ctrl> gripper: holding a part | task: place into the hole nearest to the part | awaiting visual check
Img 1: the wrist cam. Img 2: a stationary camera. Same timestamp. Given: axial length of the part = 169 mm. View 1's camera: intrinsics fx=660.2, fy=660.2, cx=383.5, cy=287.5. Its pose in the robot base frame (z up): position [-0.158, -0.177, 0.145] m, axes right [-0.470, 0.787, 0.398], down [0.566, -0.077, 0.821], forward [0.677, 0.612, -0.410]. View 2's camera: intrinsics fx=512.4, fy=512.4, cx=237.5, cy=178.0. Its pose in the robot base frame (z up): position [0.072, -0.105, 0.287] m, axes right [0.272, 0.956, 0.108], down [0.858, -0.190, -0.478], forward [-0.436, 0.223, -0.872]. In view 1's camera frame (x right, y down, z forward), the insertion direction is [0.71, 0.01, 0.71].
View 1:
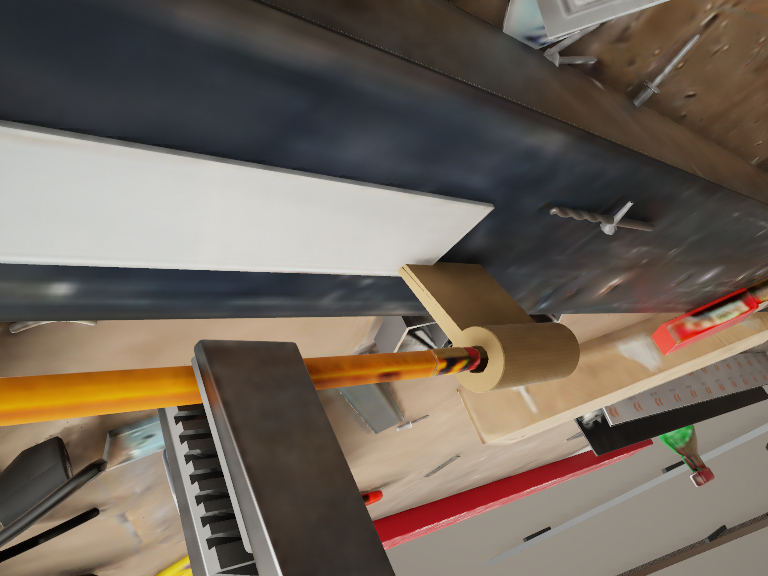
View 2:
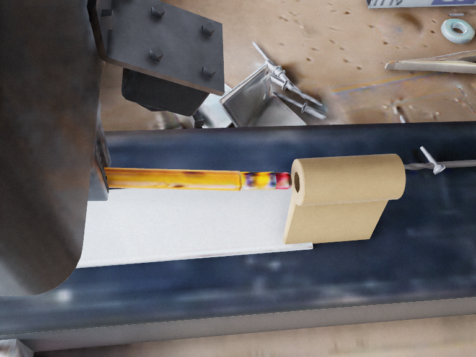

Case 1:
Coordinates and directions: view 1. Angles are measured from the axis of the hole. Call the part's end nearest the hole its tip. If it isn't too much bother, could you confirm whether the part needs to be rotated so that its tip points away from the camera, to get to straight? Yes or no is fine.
No
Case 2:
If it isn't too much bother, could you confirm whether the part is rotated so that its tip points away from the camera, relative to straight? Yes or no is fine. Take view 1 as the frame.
Yes
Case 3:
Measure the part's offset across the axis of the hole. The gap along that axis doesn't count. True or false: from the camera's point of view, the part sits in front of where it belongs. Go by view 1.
True
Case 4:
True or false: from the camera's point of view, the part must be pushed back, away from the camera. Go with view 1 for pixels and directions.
True
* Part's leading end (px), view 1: [472, 358]
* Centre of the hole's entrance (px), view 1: [476, 359]
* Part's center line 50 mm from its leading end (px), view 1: [362, 368]
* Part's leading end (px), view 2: [290, 181]
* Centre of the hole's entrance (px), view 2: [297, 182]
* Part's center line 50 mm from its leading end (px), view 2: [177, 179]
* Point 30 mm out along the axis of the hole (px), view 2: [230, 186]
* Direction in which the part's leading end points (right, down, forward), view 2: [0.99, 0.02, 0.14]
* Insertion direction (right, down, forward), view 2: [0.99, -0.06, 0.15]
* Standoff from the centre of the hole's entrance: 3 mm
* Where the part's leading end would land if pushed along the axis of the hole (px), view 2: [296, 180]
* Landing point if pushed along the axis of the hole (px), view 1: [478, 357]
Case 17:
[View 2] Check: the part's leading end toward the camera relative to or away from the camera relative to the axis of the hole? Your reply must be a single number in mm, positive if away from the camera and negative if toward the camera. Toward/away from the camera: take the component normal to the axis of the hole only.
0
